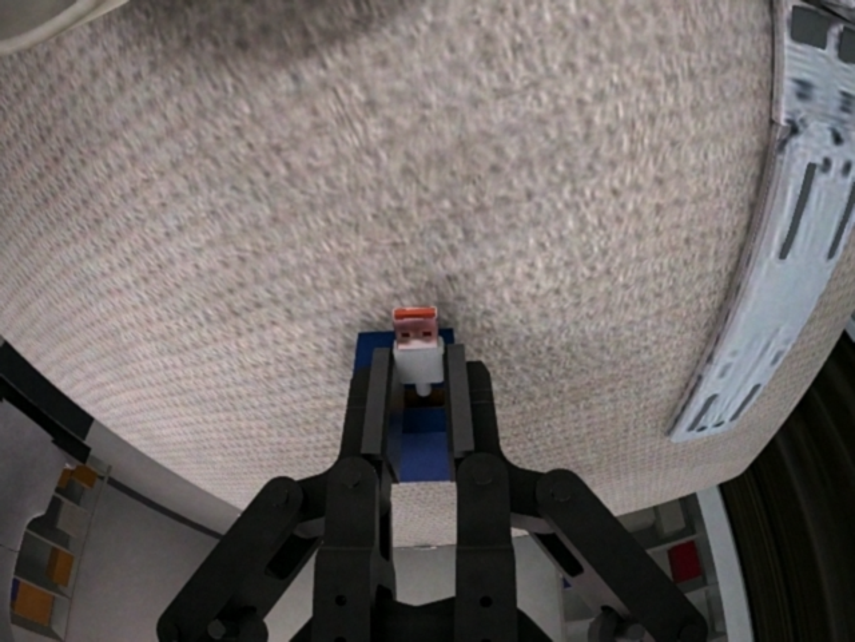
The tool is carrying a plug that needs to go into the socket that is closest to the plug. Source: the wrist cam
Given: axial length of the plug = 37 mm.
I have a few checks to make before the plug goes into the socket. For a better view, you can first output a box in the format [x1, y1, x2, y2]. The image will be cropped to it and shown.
[330, 260, 510, 440]
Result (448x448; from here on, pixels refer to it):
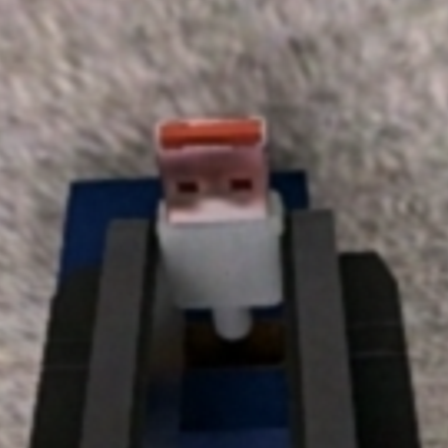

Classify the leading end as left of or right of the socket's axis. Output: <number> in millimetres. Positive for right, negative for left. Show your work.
Leading end at (233, 325), socket at (231, 344)
Gap along the axis ≈ 6.6 mm
Pushed straight in, it lands at (235, 351)
Its miss has a component of 3.4 px right
Scale that way ≈ 6.97 px/mm
Offset = 3.4 / 6.97 = 0.5 mm
=> +0.5
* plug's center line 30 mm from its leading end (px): (215, 176)
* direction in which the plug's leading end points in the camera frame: [0.06, 0.70, 0.71]
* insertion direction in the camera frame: [0.05, 0.70, 0.71]
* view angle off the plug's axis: 35°
